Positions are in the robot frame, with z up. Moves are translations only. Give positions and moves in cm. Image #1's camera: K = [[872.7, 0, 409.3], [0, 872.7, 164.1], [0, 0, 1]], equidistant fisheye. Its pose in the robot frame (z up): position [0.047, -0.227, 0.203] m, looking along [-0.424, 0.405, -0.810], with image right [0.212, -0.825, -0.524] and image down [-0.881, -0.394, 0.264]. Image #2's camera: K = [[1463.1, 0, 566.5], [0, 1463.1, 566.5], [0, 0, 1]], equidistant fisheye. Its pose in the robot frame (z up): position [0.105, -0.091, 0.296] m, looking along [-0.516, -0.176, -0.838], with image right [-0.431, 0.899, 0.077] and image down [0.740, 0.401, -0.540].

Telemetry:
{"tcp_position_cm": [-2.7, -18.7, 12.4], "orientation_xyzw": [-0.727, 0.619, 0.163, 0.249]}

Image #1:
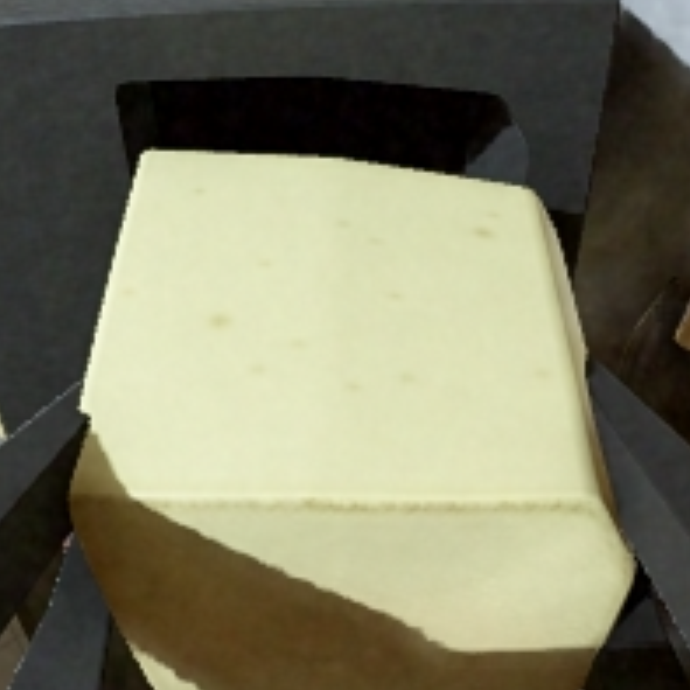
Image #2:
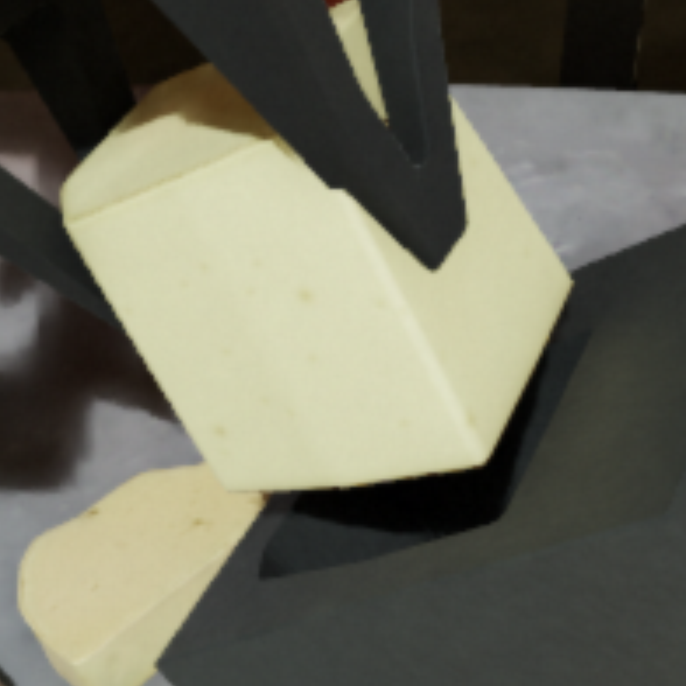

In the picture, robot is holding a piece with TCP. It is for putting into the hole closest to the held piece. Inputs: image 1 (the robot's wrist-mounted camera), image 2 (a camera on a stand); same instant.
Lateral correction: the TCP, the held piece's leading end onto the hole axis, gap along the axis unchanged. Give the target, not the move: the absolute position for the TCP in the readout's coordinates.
[-2.0, -18.4, 12.7]
